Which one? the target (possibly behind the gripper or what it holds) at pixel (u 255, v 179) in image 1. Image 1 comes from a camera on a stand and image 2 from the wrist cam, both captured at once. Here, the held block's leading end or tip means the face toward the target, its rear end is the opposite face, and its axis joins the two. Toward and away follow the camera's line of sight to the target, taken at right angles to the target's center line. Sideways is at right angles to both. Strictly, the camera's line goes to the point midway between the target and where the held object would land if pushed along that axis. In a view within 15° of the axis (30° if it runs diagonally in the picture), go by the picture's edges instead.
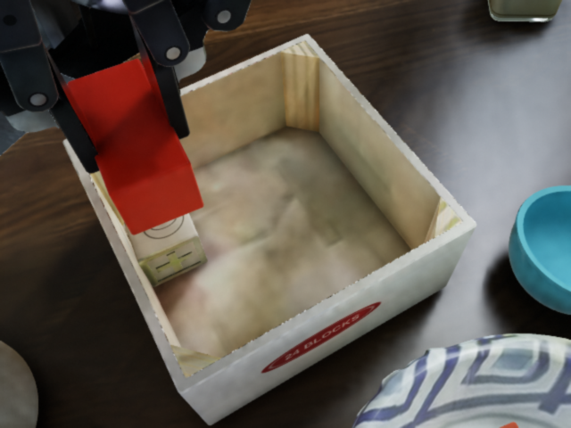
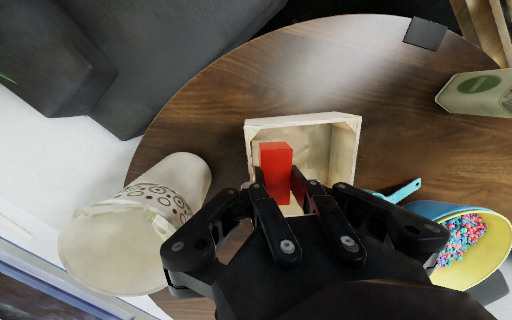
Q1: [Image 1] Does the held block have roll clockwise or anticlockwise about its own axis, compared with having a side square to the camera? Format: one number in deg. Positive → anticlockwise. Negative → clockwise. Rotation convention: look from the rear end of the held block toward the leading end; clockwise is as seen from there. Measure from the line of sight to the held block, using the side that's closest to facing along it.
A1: +1
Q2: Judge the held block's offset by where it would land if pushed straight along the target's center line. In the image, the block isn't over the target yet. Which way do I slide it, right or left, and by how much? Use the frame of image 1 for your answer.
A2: Right, 42.1 mm
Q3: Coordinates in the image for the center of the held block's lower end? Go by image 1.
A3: (145, 166)
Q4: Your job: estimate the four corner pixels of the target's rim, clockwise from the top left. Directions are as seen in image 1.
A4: (73, 142), (304, 40), (462, 222), (185, 379)
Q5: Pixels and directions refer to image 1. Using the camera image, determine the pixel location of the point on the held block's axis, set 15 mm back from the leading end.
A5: (135, 143)
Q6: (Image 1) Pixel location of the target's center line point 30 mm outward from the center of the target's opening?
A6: (248, 135)
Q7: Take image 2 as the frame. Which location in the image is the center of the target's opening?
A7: (302, 175)
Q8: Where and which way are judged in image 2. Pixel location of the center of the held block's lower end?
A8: (271, 168)
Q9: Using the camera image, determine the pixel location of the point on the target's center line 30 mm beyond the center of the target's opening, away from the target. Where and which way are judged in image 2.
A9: (311, 187)
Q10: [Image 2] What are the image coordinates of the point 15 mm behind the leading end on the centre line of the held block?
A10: (274, 173)
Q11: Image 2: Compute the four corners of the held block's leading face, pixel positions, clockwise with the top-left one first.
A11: (258, 142), (286, 141), (283, 191), (258, 192)
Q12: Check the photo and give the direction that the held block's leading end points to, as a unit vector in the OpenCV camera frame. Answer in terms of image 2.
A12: [-0.07, -0.34, 0.94]
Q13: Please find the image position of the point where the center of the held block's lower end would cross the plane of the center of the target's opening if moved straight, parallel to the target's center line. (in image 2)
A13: (270, 163)
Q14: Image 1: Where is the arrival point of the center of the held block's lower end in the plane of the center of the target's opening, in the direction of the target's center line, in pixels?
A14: (153, 185)
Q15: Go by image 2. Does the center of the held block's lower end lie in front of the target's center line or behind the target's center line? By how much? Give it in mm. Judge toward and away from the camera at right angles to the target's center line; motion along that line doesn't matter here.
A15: 34.6 mm in front
